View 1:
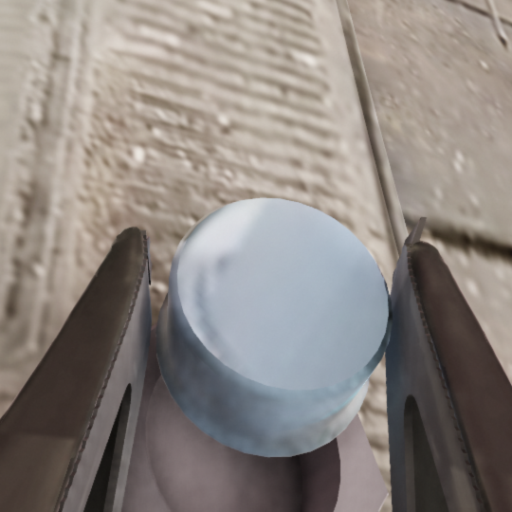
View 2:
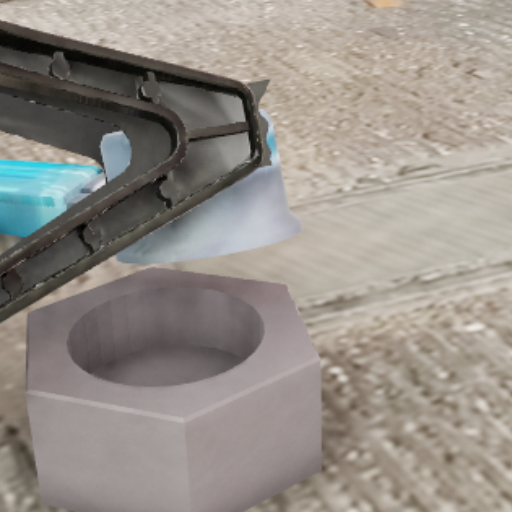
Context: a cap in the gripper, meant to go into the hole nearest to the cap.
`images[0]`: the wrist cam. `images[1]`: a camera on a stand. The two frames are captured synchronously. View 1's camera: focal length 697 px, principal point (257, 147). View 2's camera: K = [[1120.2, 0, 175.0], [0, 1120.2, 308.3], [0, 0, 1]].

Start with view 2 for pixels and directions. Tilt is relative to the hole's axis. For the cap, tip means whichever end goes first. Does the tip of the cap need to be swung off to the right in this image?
No.
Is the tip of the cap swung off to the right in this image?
Yes.
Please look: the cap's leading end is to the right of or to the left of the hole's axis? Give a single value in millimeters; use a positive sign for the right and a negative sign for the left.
9
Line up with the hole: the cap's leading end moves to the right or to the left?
Left
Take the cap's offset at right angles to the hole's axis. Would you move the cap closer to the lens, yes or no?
Yes
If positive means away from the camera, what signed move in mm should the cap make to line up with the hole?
-7 mm
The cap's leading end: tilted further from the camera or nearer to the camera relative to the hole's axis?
Nearer
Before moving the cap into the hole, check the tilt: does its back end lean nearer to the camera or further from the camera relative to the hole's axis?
Further
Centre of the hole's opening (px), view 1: (248, 441)
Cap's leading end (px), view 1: (263, 345)
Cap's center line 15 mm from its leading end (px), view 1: (284, 302)
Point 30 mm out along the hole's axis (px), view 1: (351, 376)
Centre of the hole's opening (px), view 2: (165, 332)
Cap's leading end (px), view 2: (209, 242)
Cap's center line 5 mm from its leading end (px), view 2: (204, 214)
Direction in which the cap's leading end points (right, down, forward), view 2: [0.16, 0.97, 0.19]
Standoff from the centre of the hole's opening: 14 mm
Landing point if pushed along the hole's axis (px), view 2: (212, 311)
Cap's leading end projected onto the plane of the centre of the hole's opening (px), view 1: (225, 376)
